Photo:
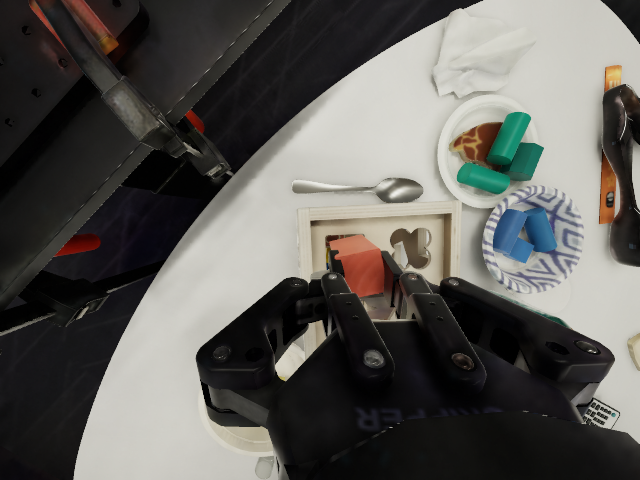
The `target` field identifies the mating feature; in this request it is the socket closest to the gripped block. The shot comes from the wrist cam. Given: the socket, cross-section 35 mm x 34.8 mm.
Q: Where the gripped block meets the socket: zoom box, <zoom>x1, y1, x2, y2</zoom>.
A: <zoom>300, 210, 400, 310</zoom>
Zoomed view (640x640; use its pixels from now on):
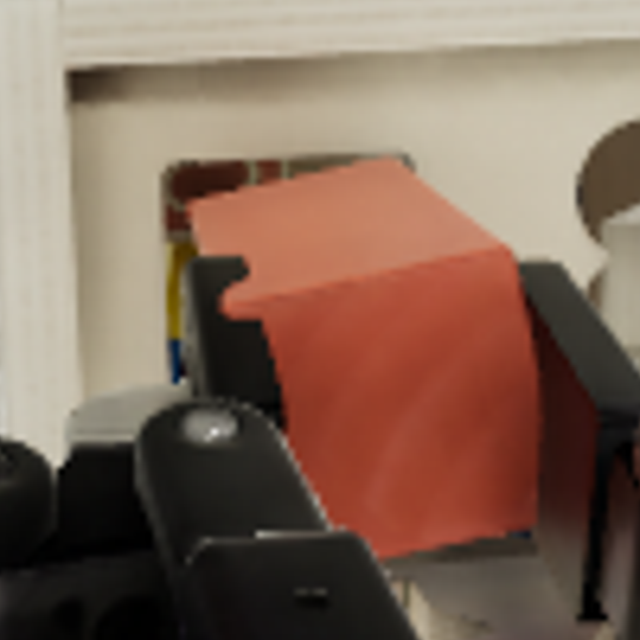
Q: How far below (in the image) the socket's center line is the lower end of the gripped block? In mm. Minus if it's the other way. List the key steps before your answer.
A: Leading end at (313, 279), socket at (291, 284)
Gap along the axis ≈ 2.3 mm
Pushed straight in, it lands at (309, 276)
Its miss has a component of 7.1 px toward the top of the picture
Scale that way ≈ 7.2 px/mm
Offset = 7.1 / 7.2 = 1.0 mm
Answer: -1.0
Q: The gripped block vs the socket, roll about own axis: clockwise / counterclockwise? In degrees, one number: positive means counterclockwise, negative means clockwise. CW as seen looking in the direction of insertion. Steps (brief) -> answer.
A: Across its leading end, its midline runs from (209, 303) to (416, 255)
Matched to the socket, that would run from (207, 284) to (418, 274)
So it's rolled about 11° counterclockwise
Answer: 11
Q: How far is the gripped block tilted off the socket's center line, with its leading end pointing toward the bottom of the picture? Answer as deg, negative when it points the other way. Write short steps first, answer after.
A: Leading end at (313, 279)
50 mm back along its center line: (376, 385)
If it were straight, that would be at (421, 363)
The difference has a component of 22.3 px toward the bottom of the picture
At about 9.44 px/mm, that's 22.3 / 9.44 = 2.4 mm
Its tail end leans asin(2.4 / 50) = 3° that way, so its leading end points toward the top of the picture
Answer: -3
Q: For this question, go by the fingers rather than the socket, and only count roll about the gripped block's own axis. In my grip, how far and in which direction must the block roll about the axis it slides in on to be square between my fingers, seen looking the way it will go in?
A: 13° clockwise
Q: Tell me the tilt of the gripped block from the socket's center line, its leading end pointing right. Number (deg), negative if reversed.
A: 5
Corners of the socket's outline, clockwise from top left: (160, 164), (412, 150), (418, 399), (171, 417)
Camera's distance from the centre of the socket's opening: 21.4 cm
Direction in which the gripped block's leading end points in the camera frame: [-0.01, -0.16, 0.99]
